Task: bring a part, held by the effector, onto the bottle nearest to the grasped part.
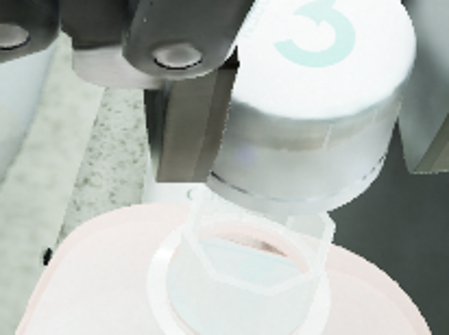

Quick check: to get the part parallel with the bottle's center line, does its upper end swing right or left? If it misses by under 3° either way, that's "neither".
neither

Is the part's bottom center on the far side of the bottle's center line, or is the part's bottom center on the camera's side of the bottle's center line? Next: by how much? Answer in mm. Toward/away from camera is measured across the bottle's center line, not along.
Far side, 2 mm

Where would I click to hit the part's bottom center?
(280, 130)

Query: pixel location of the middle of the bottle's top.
(259, 228)

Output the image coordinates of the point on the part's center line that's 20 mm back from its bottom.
(298, 44)

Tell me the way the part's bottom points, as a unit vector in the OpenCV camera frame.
[0.04, 0.58, 0.82]

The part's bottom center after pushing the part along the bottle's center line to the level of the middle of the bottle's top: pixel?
(258, 219)

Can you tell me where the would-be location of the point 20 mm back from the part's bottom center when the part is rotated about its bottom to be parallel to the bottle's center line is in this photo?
(301, 43)

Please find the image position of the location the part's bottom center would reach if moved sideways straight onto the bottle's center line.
(281, 139)
